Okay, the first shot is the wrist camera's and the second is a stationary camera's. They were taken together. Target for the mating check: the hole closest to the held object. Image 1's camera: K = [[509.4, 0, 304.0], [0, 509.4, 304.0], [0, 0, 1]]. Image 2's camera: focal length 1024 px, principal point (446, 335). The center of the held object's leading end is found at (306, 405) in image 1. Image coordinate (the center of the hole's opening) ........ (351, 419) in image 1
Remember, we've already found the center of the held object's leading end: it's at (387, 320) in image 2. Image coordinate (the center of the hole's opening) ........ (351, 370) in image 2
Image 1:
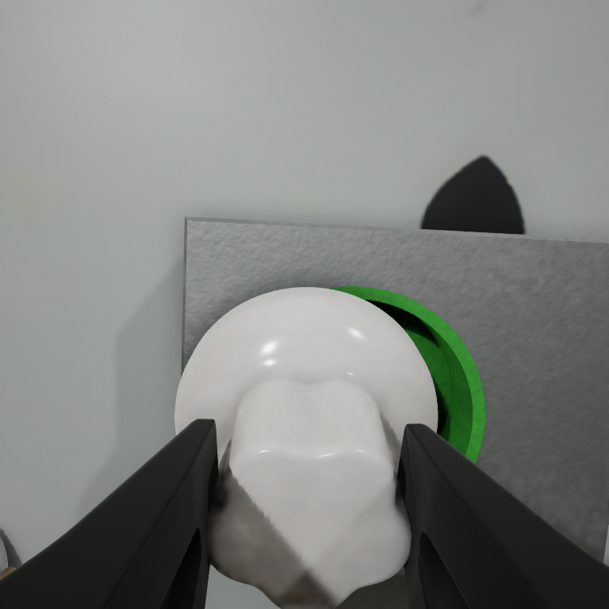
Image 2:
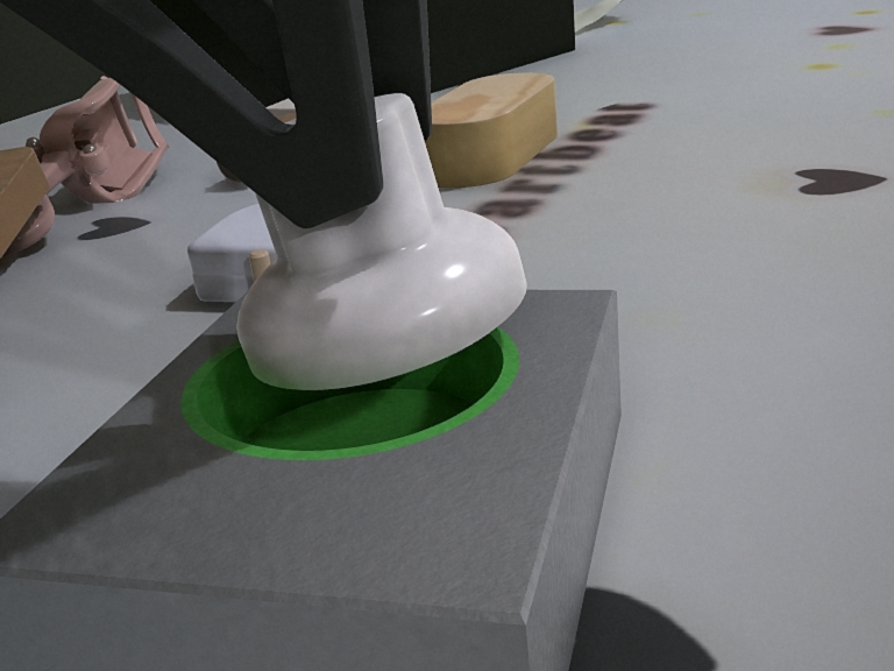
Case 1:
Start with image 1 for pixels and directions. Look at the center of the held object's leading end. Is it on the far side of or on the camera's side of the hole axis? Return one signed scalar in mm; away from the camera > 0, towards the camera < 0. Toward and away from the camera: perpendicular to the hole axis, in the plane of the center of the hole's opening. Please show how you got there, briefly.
Image 1: leading end at (306, 405), hole at (351, 419)
Image 2: leading end at (387, 320), hole at (351, 370)
Let g be the gap along the axis, d the offset away from image 1's camera, and s the offset to the right in image 1
s ≈ -9.0 mm
In image 1 it looks -4.6 mm out along the axis: 0.35 g + 0.93 d + 0.11 s = -4.6
In image 2 it looks 7.6 mm out along the axis: 0.9 g + 0.1 d - 0.42 s = 7.6
Solving: g = 4.9 mm, d = -5.7 mm
=> -5.7

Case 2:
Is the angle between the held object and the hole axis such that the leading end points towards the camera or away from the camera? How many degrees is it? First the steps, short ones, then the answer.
If it were straight, the held object would be seen about 19° from end-on
It's seen about 28° from end-on
Its tail end leans 28 - 19 = 9° away from the camera, so its leading end points towards the camera
=> 9 deg towards

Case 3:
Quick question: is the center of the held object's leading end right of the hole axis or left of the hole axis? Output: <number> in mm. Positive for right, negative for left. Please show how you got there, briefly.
Leading end at (306, 405), hole at (351, 419)
Gap along the axis ≈ 4.9 mm
Pushed straight in, it lands at (306, 397)
Its miss has a component of 42.2 px left
Scale that way ≈ 4.7 px/mm
Offset = 42.2 / 4.7 = 9.0 mm
=> -9.0
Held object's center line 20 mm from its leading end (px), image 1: (307, 463)
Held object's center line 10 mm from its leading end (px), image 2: (371, 268)
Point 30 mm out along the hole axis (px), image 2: (324, 200)
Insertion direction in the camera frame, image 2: [0.10, 0.91, 0.41]
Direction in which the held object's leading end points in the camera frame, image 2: [0.26, 0.89, 0.38]
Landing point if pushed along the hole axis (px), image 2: (391, 346)
